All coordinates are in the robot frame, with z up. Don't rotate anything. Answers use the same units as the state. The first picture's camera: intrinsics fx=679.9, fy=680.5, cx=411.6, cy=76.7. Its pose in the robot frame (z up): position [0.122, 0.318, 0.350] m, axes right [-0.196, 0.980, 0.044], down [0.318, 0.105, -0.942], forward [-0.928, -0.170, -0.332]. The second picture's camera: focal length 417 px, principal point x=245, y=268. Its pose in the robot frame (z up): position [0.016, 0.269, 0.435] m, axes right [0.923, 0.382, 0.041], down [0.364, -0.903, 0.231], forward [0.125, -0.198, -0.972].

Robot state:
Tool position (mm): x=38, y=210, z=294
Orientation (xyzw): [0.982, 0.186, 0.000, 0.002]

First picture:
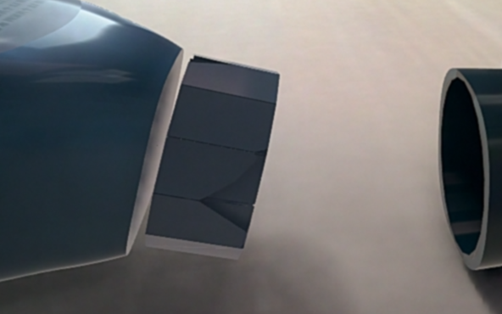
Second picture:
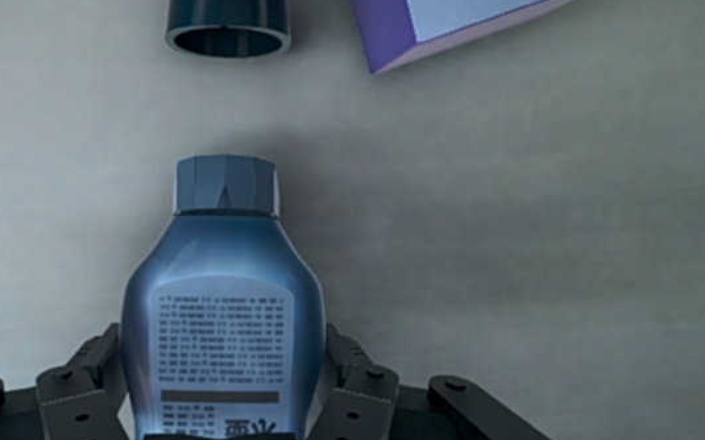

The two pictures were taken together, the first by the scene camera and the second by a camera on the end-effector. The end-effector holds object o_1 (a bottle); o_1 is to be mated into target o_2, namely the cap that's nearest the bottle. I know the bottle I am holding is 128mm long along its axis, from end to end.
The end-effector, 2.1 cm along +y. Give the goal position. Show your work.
Now at x=38, y=210, z=294
Move by x=0, y=21, z=0
x: 38 + 0 = 38
y: 210 + 21 = 231
z: 294 + 0 = 294
Answer: x=38, y=231, z=294

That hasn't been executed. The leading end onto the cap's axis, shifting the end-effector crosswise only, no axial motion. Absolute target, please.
x=38, y=210, z=291
